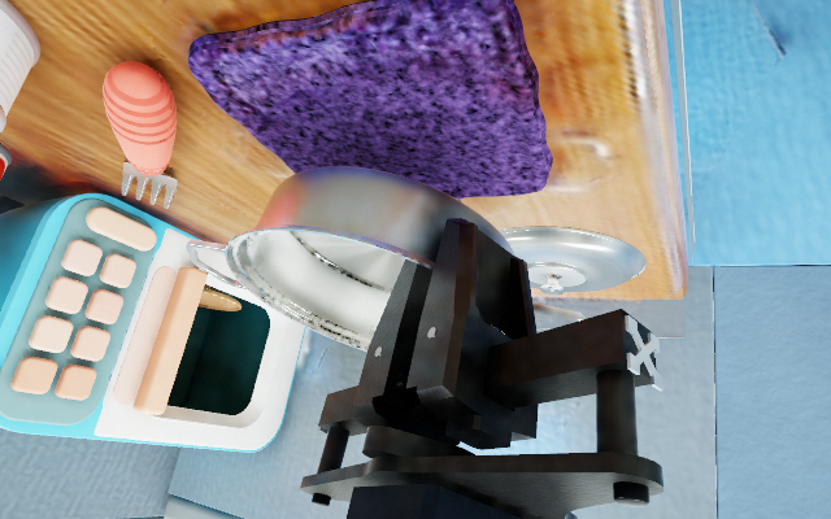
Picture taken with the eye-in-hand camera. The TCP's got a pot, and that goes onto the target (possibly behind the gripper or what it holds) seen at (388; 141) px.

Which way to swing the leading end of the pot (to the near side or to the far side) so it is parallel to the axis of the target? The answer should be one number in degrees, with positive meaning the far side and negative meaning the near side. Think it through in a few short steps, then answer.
If it were straight, the pot would be seen about 70° from end-on
It's seen about 64° from end-on
Its back end leans 70 - 64 = 6° to the near side, so its leading end points to the far side
Final answer: -6
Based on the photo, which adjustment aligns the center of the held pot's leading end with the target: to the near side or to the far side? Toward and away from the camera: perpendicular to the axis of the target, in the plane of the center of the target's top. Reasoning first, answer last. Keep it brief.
Leading end at [395, 242], target at [388, 141]
Gap along the axis ≈ 35.7 mm
Pushed straight on, it lands at [412, 158]
Its miss has a component of 11.6 px to the far side
Scale that way ≈ 1.34 px/mm
Offset = 11.6 / 1.34 = 8.7 mm
Final answer: near side
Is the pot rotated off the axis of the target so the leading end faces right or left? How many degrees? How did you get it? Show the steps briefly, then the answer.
Leading end at [395, 242]
20 mm back along its center line: [378, 290]
If it were straight, that would be at [385, 294]
The difference has a component of 7.9 px left
At about 2.83 px/mm, that's 7.9 / 2.83 = 2.8 mm
Its back end leans asin(2.8 / 20) = 8° that way, so its leading end points right
Final answer: right, 8°
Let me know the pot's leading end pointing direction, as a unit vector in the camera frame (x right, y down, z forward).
[0.29, -0.86, 0.43]
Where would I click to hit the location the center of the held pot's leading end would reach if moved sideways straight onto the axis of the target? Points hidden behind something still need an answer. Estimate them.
[369, 228]
